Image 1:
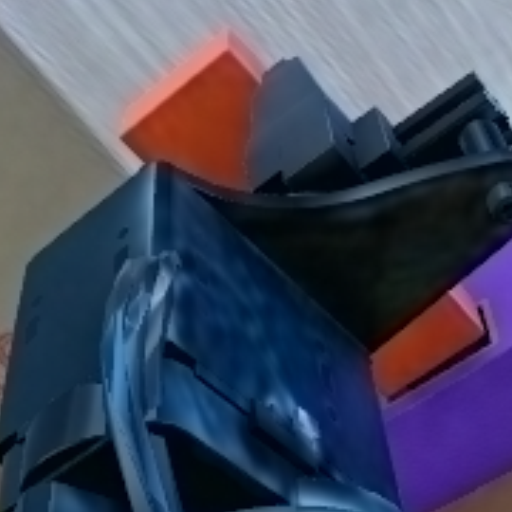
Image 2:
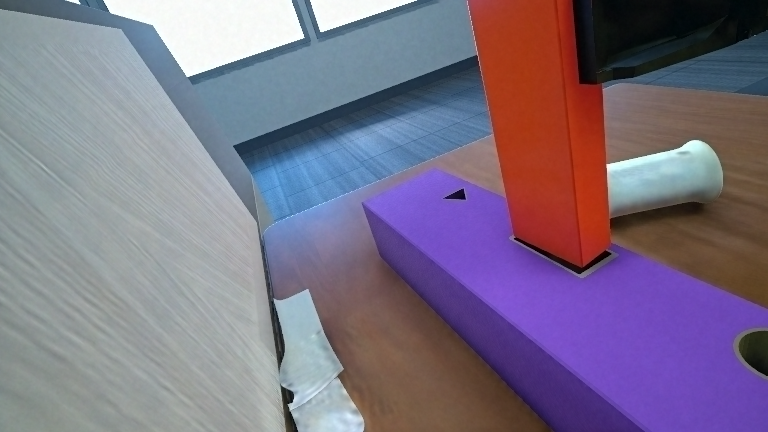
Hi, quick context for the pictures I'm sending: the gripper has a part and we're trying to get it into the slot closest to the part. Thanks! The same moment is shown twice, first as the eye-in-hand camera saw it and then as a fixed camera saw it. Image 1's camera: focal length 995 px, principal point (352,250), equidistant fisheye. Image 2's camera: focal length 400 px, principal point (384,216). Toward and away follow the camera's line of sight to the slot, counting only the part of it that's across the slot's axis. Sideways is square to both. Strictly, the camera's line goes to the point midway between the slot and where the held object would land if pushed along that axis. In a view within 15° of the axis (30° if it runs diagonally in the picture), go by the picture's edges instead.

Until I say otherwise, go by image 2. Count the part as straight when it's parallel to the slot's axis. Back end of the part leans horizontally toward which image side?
Left

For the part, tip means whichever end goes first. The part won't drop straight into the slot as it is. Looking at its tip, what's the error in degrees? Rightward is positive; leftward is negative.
+2°

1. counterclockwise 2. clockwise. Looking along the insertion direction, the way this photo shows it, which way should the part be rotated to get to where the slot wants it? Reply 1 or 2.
2

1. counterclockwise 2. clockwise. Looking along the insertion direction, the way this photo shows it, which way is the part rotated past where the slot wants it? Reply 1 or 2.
1

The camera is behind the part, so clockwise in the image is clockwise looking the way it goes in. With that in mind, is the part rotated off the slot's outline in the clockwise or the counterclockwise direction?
It's rotated off in the counterclockwise direction.

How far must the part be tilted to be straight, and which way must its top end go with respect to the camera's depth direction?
2 degrees, top end away from the camera
